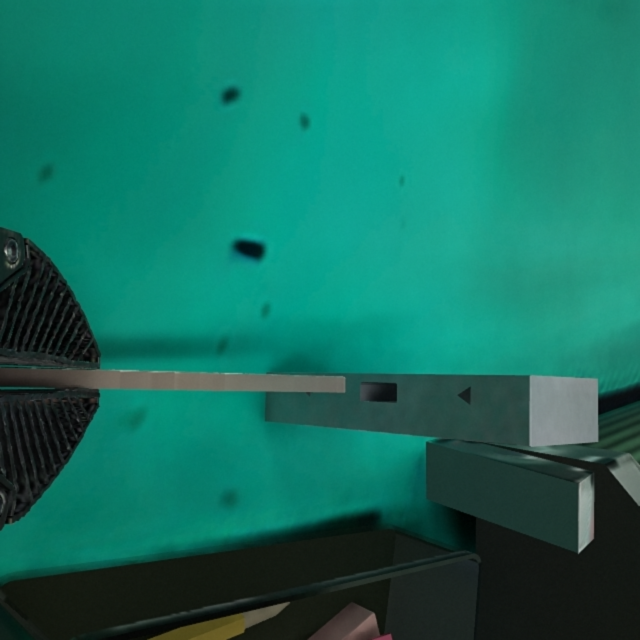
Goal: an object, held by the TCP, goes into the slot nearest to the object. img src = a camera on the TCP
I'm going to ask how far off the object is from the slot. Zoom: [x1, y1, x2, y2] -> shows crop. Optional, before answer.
[190, 230, 480, 520]
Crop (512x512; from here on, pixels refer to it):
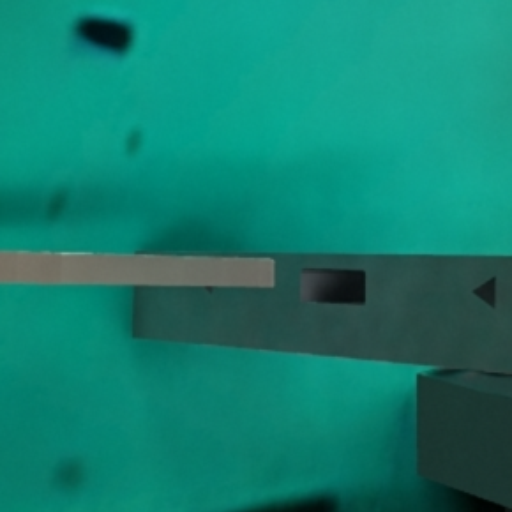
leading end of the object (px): (256, 272)
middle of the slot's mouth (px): (332, 286)
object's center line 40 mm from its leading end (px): (46, 267)
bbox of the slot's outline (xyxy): [300, 268, 365, 305]
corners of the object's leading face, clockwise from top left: (236, 258), (277, 258), (277, 287), (236, 285)
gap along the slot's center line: 23 mm
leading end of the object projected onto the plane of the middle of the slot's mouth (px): (342, 274)

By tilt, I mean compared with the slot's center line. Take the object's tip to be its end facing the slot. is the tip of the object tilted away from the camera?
no

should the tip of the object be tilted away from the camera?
yes

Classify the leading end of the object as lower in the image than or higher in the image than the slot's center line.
higher

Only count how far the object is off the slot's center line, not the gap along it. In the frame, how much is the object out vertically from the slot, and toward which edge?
2 mm, toward the top edge

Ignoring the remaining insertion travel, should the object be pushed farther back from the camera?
Yes.
